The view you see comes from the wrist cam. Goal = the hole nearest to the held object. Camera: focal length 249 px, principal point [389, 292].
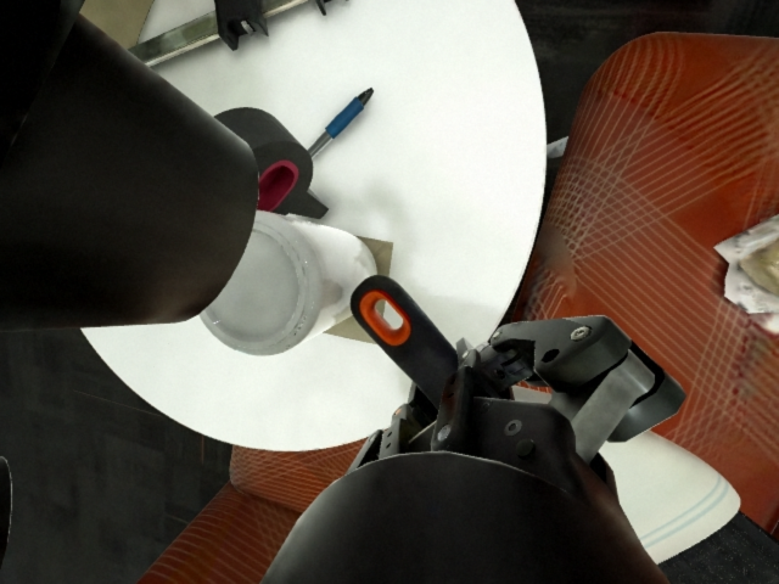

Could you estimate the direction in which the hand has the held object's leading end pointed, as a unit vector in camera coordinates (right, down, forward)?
[-0.70, -0.71, 0.04]
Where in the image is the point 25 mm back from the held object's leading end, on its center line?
[386, 310]
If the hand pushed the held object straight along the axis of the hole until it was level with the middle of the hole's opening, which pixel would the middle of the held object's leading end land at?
[273, 191]
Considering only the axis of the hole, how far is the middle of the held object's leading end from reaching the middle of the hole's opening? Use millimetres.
87.2 mm
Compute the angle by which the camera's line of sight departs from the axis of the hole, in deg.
56
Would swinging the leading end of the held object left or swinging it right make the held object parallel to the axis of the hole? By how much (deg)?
1° right
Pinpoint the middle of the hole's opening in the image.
[271, 191]
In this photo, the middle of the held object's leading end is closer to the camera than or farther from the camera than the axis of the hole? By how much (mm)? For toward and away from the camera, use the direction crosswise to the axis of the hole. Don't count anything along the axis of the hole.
1.7 mm farther
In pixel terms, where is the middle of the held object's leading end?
[359, 284]
